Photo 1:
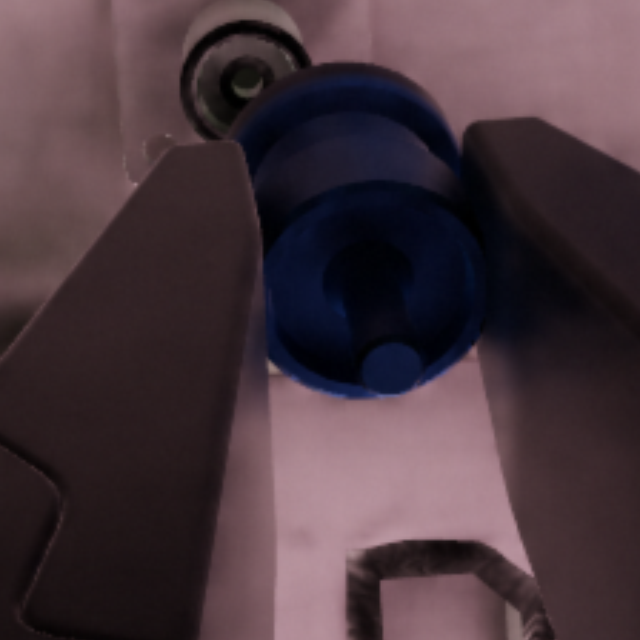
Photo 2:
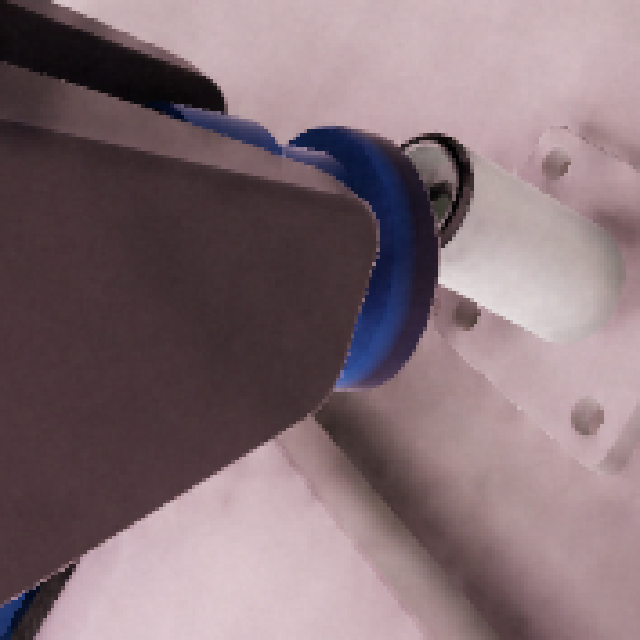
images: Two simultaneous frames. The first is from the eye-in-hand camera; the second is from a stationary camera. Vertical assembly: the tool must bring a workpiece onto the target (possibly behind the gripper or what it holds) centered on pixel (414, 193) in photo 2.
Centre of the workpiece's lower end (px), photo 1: [338, 169]
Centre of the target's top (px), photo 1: [248, 88]
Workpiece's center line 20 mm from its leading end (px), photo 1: [385, 346]
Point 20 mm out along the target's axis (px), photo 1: [256, 149]
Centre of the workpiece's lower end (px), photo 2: [359, 258]
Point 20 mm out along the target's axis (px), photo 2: [170, 55]
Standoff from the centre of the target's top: 5 mm
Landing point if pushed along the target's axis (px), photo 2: [423, 291]
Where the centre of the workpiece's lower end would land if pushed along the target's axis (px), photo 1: [332, 153]

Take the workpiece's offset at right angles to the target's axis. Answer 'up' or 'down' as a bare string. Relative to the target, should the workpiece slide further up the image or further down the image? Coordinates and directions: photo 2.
up

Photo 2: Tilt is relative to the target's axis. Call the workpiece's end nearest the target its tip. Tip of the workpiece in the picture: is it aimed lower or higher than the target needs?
higher

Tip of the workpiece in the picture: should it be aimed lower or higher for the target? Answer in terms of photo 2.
lower

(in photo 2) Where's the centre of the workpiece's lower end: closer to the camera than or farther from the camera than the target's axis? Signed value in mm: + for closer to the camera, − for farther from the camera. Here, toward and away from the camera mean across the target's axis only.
4

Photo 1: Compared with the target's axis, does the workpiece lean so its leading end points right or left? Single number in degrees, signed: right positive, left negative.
-3

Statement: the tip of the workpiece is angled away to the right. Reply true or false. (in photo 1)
false

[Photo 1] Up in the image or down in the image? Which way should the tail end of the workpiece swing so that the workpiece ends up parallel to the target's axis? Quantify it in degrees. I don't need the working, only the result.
Up, 15°
